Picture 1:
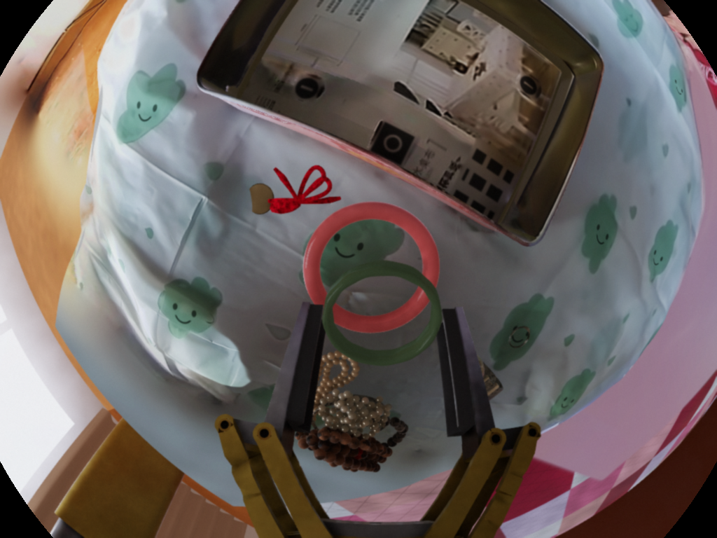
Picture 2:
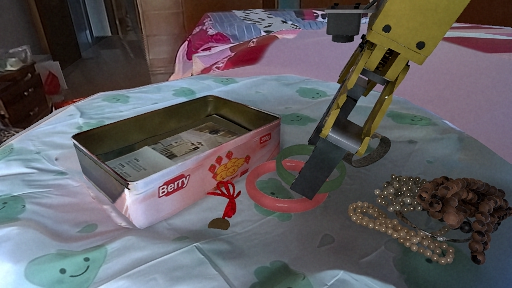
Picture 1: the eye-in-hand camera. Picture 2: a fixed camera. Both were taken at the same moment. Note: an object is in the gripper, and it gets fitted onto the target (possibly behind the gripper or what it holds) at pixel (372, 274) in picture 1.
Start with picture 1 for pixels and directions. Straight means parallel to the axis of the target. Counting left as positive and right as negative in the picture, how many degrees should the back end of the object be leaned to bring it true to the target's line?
-3.4°

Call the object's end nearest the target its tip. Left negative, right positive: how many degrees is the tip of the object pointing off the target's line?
3.4°

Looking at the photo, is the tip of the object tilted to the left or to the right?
To the right.

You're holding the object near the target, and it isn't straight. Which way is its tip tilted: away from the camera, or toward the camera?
toward

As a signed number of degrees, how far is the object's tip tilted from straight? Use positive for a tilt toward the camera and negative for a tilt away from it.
+6.6°

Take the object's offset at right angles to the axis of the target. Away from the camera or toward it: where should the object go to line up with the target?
Toward it

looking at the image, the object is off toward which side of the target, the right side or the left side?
the right side

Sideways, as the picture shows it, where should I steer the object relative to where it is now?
Further left

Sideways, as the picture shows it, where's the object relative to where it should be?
Too far right
